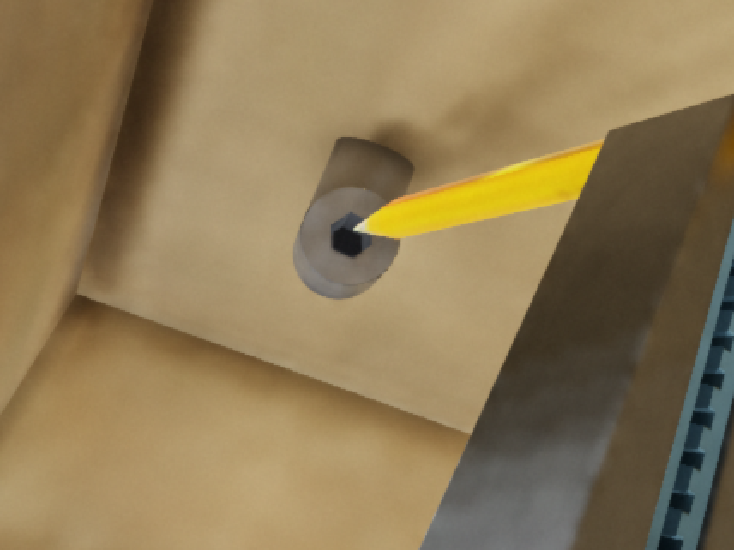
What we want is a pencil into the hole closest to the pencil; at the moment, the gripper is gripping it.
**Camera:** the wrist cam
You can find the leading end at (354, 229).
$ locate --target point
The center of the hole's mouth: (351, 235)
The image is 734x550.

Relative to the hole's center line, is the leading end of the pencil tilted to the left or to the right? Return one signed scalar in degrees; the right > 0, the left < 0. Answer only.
-19
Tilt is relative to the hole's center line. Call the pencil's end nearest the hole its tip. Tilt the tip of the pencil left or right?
Right
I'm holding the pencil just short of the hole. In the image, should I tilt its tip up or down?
Down
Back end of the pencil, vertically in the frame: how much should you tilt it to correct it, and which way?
4°, up
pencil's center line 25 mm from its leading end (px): (411, 214)
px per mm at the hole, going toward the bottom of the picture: 4.5
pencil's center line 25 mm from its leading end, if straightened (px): (372, 201)
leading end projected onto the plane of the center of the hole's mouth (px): (350, 235)
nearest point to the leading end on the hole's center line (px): (355, 229)
